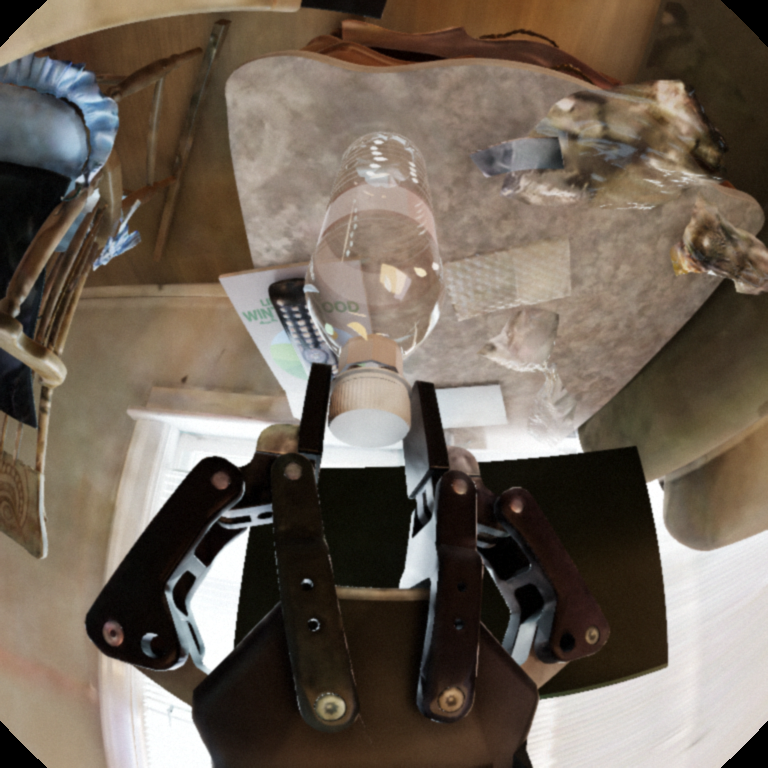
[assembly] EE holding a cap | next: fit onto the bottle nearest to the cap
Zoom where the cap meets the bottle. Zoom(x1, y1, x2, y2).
zoom(320, 330, 450, 460)
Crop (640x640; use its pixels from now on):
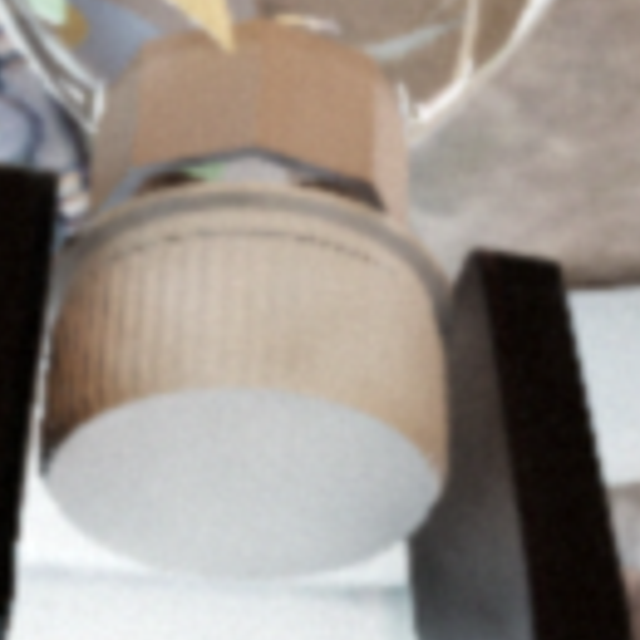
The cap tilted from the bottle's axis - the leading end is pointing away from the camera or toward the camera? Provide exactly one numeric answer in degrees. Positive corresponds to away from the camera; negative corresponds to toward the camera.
6
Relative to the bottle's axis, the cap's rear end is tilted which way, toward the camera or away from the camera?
Toward
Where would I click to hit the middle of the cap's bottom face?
x=246, y=311
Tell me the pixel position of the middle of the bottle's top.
x=246, y=239
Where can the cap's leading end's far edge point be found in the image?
x=241, y=421
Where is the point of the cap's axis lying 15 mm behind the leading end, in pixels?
x=241, y=486
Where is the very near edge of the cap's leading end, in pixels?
x=254, y=177
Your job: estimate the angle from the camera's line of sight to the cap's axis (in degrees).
54°
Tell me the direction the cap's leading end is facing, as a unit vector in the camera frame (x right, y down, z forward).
[0.00, -0.79, 0.61]
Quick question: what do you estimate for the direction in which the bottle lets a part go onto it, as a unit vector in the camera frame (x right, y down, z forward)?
[0.03, -0.85, 0.53]
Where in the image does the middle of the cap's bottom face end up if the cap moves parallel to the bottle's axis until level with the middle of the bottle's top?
x=250, y=239
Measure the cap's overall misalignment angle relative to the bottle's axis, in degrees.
6°
